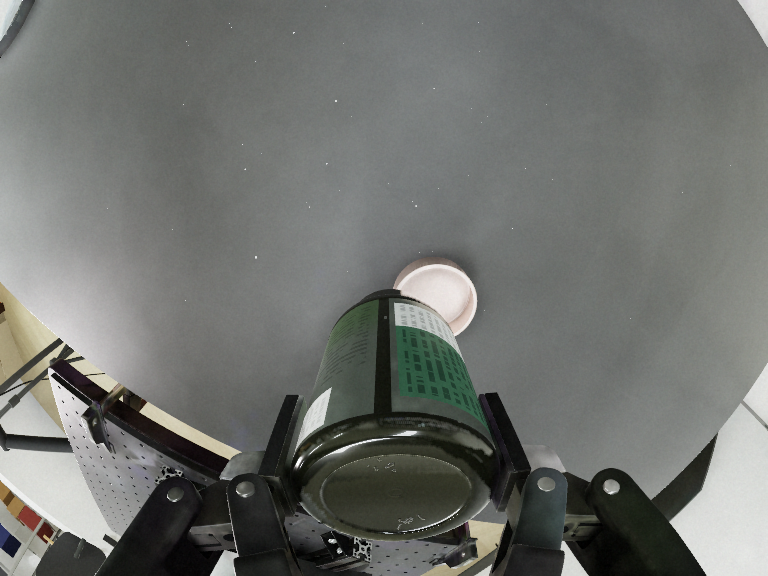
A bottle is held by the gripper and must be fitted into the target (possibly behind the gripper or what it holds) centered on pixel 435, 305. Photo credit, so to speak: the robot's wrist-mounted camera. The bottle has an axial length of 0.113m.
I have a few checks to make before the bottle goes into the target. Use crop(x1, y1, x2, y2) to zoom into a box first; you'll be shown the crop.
crop(200, 190, 540, 530)
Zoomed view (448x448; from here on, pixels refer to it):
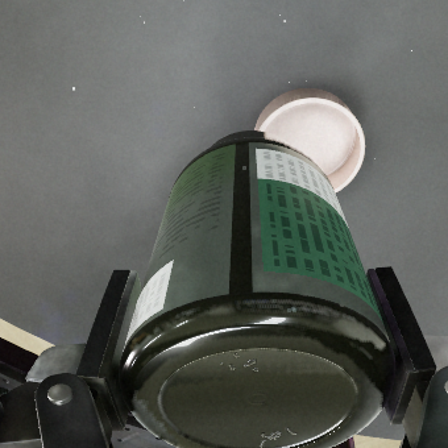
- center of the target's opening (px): (310, 152)
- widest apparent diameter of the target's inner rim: 103 px
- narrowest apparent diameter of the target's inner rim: 92 px
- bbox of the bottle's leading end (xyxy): [196, 130, 306, 227]
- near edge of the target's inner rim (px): (303, 103)
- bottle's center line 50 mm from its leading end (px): (253, 249)
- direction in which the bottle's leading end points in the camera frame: [0.00, -0.35, 0.94]
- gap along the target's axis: 18.9 mm
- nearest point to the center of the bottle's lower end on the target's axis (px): (315, 170)
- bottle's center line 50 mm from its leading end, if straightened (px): (252, 253)
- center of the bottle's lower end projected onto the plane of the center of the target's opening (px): (251, 162)

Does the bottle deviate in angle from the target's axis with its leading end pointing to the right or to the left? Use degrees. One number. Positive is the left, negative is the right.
0.8

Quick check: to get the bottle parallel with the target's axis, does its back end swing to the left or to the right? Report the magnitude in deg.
left, 0.8°

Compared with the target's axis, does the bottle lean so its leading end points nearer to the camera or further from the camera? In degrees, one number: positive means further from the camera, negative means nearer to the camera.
1.6

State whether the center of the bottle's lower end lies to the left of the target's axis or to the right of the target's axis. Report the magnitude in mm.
left, 28.3 mm

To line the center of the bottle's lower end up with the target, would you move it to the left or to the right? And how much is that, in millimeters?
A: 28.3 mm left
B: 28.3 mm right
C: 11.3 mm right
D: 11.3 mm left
B
